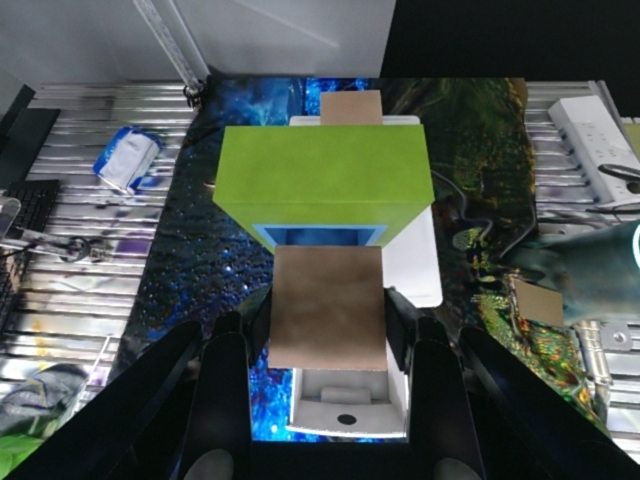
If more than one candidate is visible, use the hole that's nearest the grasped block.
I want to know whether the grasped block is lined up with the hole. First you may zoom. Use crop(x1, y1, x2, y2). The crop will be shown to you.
crop(200, 130, 470, 400)
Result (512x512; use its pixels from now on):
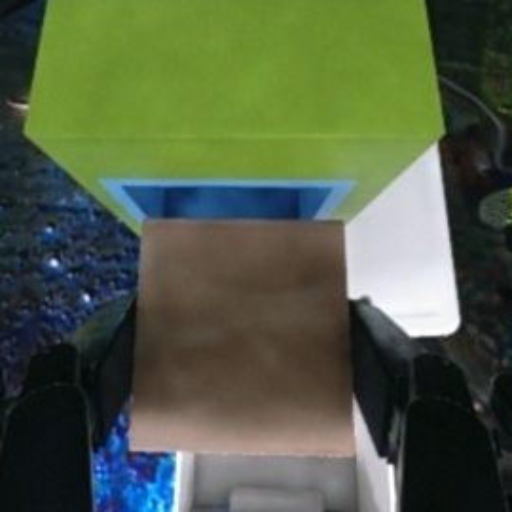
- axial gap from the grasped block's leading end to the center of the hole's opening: 5.4 mm
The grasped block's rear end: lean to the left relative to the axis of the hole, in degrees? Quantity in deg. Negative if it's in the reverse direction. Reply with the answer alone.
0
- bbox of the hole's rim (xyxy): [120, 185, 334, 236]
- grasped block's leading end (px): [241, 234]
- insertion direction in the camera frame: [0.02, -0.96, 0.28]
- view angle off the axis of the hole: 75°
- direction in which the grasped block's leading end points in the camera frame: [0.01, -0.98, 0.21]
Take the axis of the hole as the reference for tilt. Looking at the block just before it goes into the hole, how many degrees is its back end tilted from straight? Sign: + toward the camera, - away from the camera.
-5°
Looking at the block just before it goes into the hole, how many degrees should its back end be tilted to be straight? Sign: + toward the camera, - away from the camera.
+5°
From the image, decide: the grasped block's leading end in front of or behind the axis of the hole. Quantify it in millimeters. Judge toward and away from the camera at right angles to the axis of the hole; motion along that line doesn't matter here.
Hard to tell from this view: somewhere between 2.0 mm in front and 9.0 mm behind. A closer look or another angle would help.
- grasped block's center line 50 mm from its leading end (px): [240, 387]
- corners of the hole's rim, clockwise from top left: [120, 185], [334, 187], [300, 236], [162, 235]
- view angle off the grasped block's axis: 82°
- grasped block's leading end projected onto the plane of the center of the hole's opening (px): [241, 219]
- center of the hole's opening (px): [229, 216]
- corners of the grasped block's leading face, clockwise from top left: [141, 217], [345, 219], [307, 244], [174, 243]
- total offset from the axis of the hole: 5.5 mm
